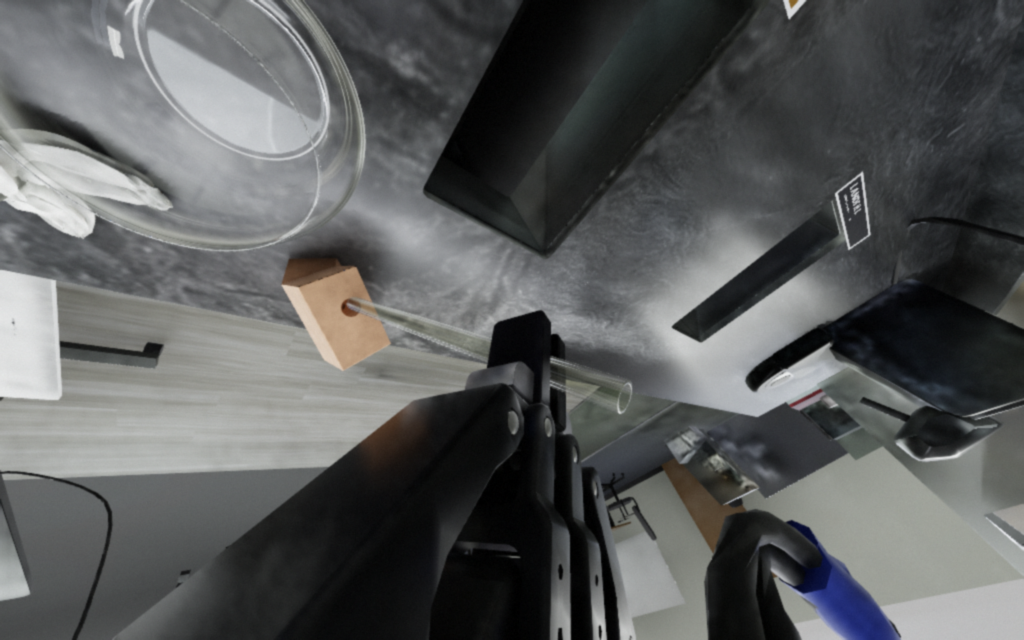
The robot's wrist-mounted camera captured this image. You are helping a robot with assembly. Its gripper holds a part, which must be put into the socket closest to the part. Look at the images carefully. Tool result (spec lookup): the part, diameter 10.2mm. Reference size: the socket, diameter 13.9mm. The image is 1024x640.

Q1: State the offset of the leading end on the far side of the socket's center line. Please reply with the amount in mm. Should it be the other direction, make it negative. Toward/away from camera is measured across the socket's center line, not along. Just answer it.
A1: +0.7
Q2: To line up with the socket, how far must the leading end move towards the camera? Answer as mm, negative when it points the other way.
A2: +0.7
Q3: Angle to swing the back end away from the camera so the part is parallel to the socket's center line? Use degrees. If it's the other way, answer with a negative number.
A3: +1
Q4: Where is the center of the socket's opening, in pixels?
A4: [351, 307]
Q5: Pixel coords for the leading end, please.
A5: [353, 303]
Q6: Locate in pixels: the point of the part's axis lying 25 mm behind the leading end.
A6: [367, 308]
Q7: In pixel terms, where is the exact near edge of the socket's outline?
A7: [341, 305]
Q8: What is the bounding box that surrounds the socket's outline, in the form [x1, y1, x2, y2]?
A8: [341, 298, 360, 316]
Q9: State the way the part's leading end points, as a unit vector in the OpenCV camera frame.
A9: [-0.72, -0.17, 0.67]
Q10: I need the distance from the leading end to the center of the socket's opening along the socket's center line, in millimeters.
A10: 0.9
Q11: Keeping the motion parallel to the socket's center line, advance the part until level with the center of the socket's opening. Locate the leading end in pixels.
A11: [353, 303]
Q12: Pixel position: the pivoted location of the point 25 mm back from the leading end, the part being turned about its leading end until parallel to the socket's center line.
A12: [368, 306]
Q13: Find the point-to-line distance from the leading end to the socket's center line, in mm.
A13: 3.6
